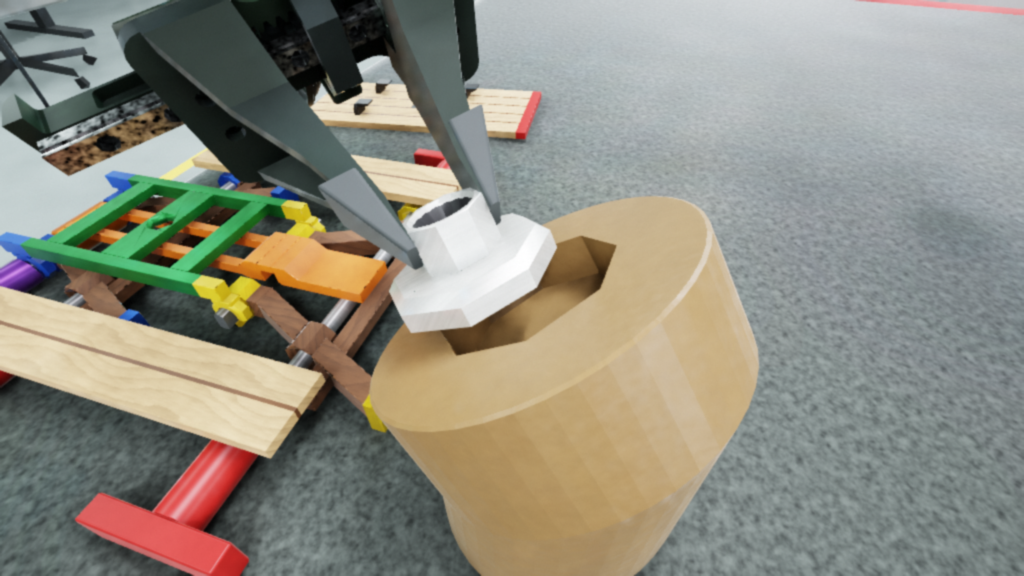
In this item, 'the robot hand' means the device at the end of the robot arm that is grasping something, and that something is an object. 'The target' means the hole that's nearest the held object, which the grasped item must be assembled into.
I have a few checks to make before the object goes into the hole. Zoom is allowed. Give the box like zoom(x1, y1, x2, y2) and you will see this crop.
zoom(310, 140, 670, 500)
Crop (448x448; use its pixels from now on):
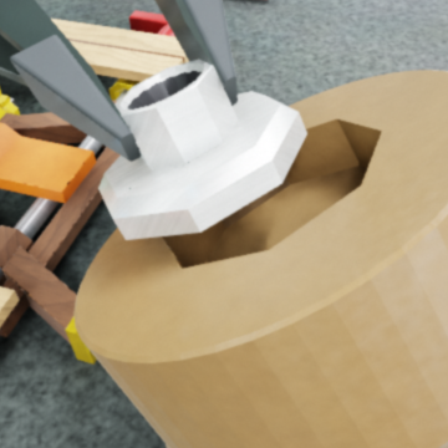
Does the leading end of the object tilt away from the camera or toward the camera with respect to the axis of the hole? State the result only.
away
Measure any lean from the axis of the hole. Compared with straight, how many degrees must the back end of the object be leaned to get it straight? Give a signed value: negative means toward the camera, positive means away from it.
+7°
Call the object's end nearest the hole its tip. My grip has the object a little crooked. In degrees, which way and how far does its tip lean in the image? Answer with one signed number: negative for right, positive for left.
5°
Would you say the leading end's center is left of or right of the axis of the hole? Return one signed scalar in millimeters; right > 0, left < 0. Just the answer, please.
-10.2
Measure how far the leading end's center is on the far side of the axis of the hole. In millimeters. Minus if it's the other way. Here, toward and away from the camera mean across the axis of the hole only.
9.5
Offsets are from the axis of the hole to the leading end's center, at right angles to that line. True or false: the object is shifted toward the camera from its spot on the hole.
False
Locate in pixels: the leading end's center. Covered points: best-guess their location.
(206, 172)
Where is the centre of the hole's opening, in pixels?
(267, 186)
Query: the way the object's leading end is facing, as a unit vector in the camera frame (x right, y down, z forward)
[0.38, 0.80, 0.46]
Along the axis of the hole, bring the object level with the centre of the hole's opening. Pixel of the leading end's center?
(220, 196)
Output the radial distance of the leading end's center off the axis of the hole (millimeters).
14.0 mm
